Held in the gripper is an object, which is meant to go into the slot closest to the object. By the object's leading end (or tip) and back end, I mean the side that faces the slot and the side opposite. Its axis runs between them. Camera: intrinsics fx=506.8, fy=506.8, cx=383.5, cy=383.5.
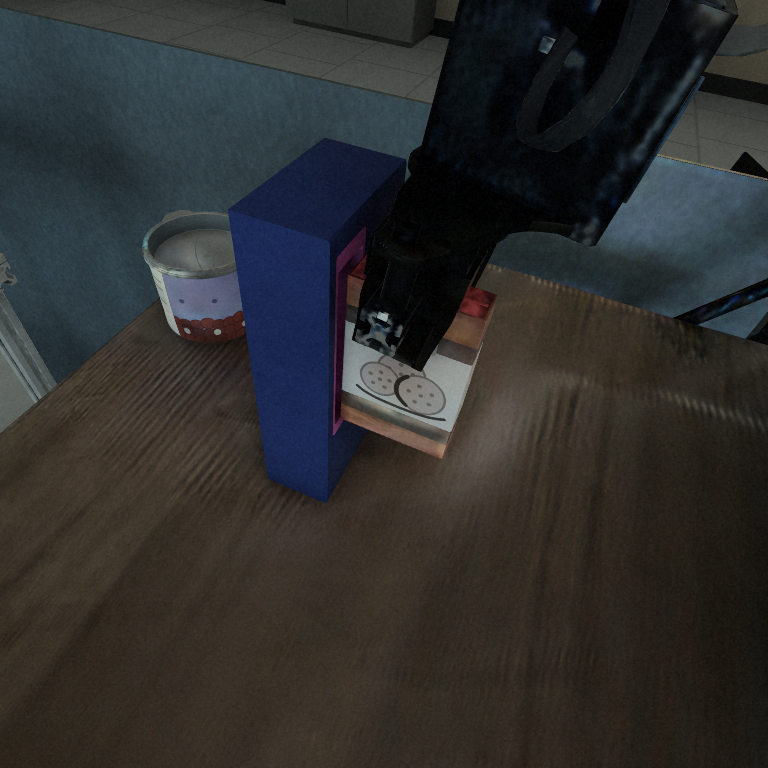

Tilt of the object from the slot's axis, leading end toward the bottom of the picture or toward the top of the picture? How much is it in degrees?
1° up
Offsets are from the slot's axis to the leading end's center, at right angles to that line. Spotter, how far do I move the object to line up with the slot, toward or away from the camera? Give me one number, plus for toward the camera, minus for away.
-2.3 mm
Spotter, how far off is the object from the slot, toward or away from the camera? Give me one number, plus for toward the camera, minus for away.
+2.3 mm
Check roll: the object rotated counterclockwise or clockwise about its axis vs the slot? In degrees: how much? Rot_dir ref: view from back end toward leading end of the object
0°
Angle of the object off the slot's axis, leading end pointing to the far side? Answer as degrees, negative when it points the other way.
0
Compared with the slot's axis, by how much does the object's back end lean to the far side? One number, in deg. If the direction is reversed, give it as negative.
0
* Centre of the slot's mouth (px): [347, 345]
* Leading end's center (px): [351, 345]
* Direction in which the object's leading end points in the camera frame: [-0.92, -0.35, 0.20]
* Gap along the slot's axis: 0.0023 m
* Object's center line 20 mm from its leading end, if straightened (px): [399, 362]
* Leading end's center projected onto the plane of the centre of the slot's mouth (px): [346, 343]
